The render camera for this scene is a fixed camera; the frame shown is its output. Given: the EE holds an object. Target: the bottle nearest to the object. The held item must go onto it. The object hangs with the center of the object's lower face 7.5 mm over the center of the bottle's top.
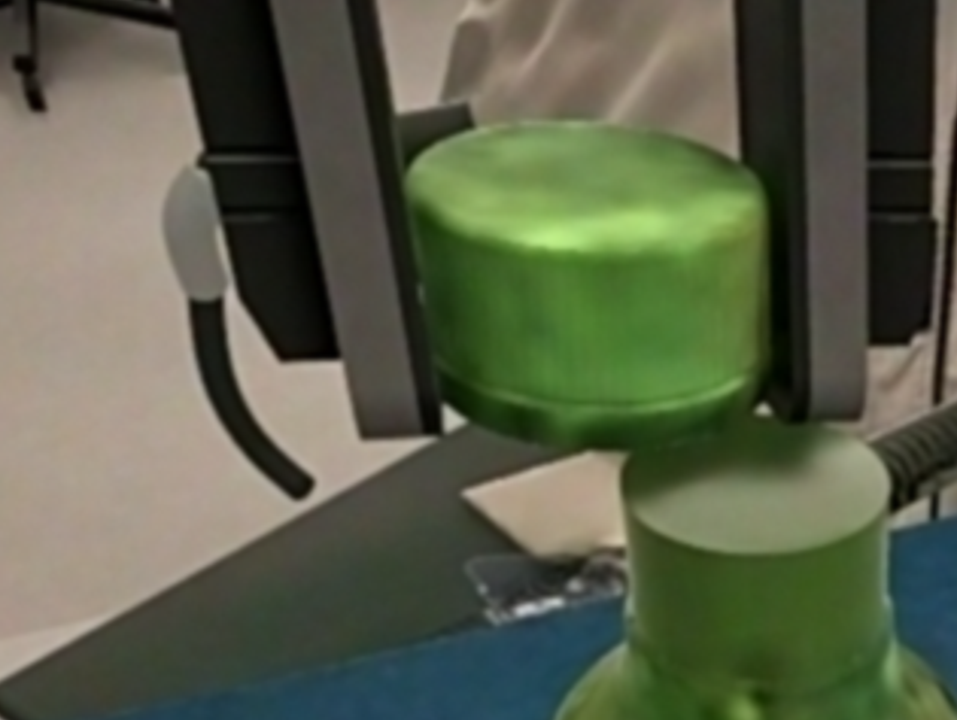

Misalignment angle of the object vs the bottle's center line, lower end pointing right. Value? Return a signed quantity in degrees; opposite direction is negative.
-2
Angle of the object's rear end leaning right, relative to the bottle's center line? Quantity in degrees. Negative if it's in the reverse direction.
2
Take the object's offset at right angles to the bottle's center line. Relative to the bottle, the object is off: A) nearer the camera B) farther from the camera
B
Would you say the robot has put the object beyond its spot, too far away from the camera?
Yes
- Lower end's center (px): (603, 372)
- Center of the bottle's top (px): (756, 478)
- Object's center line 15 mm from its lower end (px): (591, 200)
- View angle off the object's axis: 65 degrees
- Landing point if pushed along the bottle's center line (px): (611, 448)
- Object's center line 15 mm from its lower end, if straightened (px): (584, 200)
